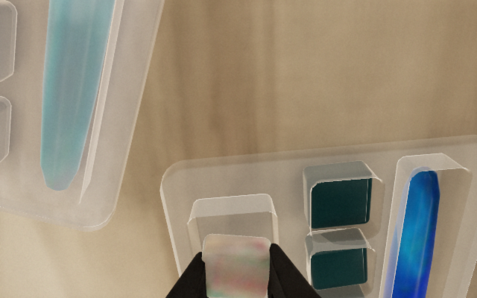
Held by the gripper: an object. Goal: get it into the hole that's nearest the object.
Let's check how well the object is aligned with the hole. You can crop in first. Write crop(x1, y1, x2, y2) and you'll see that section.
crop(140, 128, 310, 298)
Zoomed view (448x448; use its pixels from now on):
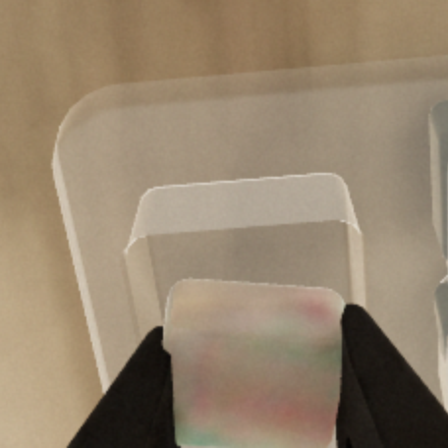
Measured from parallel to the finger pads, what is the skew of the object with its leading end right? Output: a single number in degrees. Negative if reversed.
0
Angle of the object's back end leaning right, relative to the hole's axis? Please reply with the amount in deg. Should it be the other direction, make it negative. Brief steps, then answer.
Leading end at [251, 336]
10 mm back along its center line: [251, 398]
If it were straight, that would be at [252, 400]
The difference has a component of 0.6 px left
At about 8.85 px/mm, that's 0.6 / 8.85 = 0.1 mm
Its back end leans asin(0.1 / 10) = 1° that way, so its leading end points right
Final answer: -1
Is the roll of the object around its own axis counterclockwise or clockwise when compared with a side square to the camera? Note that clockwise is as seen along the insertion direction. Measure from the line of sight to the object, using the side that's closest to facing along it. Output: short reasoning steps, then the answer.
Across its leading end, its midline runs from [167, 330] to [334, 342]
Square to the camera, that would run from [167, 337] to [334, 335]
So it's rolled about 6° clockwise
Final answer: clockwise
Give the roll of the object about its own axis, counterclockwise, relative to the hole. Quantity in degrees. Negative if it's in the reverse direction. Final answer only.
-10
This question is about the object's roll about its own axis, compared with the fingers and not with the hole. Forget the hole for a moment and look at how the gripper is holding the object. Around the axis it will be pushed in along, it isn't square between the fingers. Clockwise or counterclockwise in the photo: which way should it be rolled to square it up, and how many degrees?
counterclockwise, 6 degrees
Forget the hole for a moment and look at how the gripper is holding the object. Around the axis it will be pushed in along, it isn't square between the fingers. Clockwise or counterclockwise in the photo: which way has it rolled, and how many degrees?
clockwise, 6 degrees
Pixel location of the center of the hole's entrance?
[251, 316]
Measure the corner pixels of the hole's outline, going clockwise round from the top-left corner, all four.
[119, 239], [363, 220], [370, 385], [150, 402]
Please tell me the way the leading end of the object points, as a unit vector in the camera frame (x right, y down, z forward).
[-0.01, -0.42, 0.91]
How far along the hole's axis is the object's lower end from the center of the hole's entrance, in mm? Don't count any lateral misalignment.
3.1 mm
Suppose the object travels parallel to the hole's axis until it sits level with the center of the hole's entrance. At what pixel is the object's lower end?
[250, 318]
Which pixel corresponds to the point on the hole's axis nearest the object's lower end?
[251, 334]
